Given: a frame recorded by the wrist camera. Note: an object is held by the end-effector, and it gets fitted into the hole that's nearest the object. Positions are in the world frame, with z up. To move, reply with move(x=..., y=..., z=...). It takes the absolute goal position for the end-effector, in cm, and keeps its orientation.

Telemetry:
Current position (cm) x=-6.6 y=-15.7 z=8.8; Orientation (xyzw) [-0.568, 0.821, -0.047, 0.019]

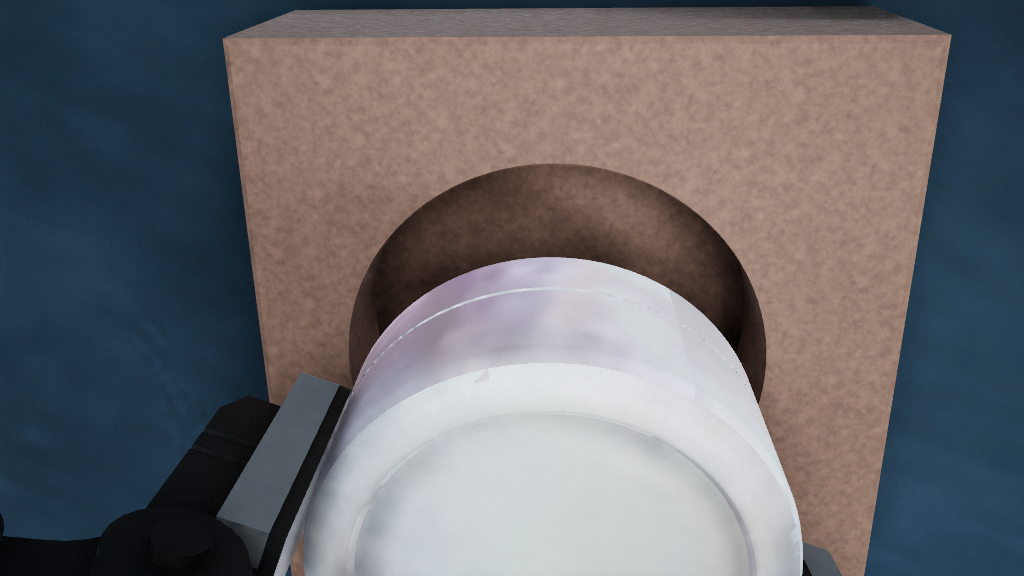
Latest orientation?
[-0.568, 0.821, -0.047, 0.019]
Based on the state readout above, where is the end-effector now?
x=-6.6 y=-15.7 z=8.8
